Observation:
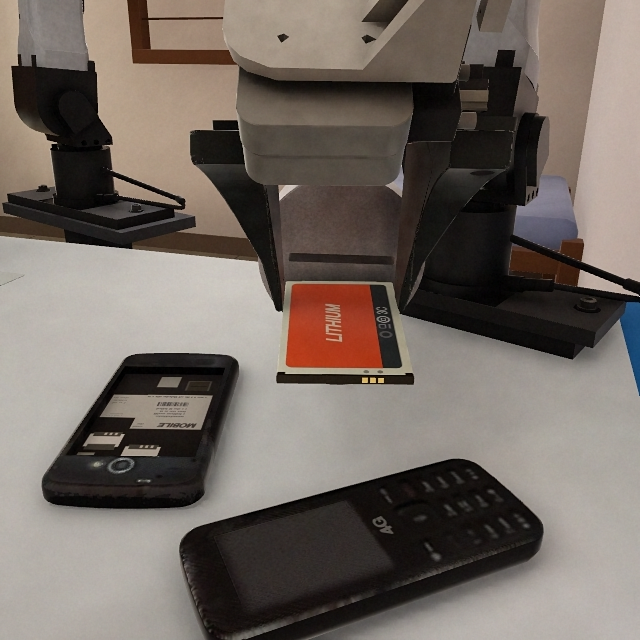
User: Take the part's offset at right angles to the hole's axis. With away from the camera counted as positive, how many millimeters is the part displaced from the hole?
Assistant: 10.4 mm
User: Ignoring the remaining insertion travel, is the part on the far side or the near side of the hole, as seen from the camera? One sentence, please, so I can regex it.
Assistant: It is on the far side.
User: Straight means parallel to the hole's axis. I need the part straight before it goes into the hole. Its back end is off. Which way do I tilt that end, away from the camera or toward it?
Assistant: Toward the camera.
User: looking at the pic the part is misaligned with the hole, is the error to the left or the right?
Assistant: to the left
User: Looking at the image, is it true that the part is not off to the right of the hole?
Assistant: Yes
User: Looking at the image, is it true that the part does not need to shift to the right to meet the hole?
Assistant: No
